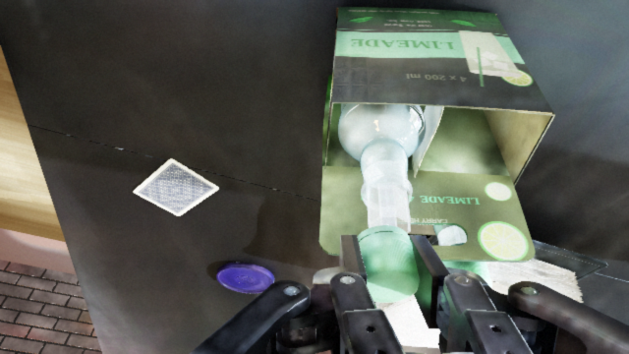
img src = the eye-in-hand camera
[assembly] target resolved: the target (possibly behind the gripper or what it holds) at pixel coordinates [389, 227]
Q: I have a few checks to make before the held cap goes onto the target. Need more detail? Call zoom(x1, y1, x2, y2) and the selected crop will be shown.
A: zoom(330, 190, 450, 310)
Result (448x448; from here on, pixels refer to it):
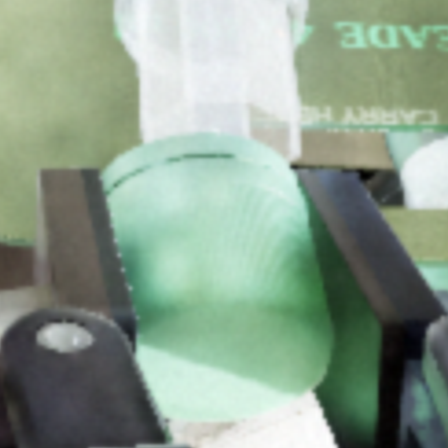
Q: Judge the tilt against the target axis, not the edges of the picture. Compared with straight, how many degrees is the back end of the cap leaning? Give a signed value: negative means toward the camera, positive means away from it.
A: -6°
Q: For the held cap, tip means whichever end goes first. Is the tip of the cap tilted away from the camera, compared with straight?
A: Yes
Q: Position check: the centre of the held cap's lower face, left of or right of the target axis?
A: Left
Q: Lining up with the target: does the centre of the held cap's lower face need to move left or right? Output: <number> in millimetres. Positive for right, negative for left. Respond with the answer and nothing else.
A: 3.9
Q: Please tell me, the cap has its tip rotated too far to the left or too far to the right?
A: Too far to the left.
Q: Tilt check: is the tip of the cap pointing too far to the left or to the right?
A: left
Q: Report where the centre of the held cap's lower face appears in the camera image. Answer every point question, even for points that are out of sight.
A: (193,199)
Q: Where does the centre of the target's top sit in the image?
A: (220,142)
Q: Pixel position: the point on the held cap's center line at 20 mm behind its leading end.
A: (217,344)
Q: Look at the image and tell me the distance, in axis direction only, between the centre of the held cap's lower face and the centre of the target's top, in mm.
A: 8.1 mm
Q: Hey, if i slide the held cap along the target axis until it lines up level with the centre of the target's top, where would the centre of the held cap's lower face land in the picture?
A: (189,142)
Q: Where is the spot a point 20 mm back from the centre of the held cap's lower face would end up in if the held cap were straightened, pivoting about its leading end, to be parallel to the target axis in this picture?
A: (203,356)
